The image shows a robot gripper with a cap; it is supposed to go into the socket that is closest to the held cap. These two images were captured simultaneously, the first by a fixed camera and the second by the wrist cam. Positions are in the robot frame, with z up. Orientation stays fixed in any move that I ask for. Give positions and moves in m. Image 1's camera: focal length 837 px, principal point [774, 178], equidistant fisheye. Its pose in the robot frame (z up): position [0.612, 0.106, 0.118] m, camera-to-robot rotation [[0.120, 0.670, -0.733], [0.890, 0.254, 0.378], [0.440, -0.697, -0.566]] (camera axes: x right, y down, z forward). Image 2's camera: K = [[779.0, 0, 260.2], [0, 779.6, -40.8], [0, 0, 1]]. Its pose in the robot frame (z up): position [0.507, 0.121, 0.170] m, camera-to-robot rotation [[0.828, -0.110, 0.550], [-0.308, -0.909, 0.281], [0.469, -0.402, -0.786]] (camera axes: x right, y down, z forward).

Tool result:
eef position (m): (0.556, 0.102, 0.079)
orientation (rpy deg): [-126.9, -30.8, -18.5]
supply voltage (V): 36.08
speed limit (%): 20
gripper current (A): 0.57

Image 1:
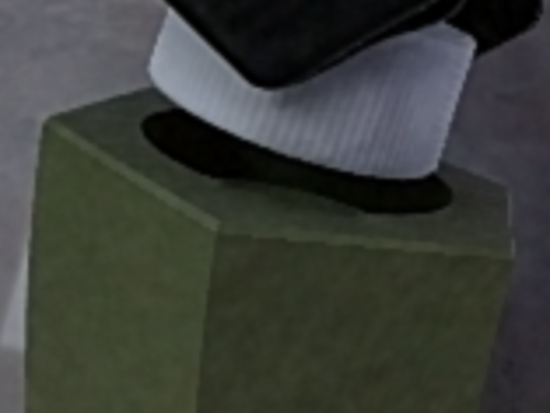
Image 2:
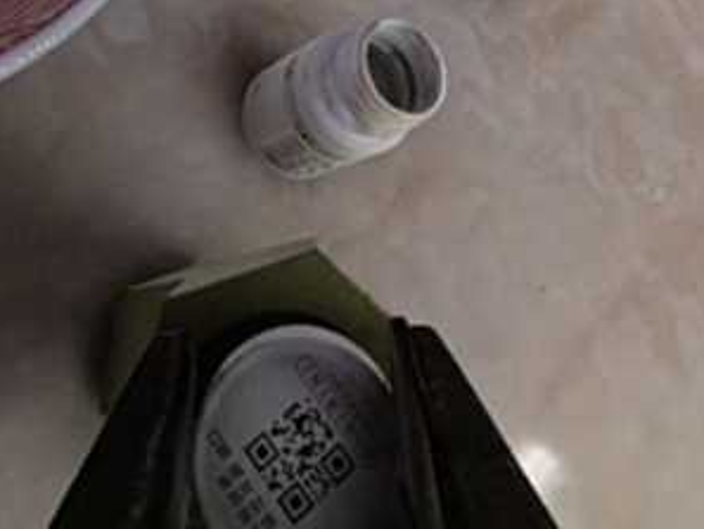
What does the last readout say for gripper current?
0.57 A
